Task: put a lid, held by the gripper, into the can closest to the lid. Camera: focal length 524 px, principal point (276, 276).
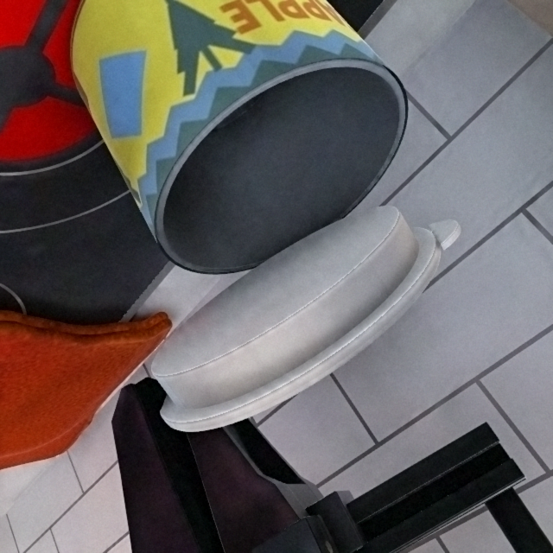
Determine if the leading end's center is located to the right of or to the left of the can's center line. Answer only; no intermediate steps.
Left
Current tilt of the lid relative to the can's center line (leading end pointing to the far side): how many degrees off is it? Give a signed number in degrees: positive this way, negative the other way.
-35
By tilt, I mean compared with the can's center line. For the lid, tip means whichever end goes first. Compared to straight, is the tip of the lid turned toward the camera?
Yes
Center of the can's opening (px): (288, 184)
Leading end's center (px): (270, 283)
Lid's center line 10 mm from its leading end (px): (297, 322)
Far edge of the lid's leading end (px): (265, 260)
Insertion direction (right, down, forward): [-0.48, -0.77, 0.41]
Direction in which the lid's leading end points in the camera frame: [-0.54, -0.82, -0.19]
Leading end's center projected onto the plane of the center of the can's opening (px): (228, 214)
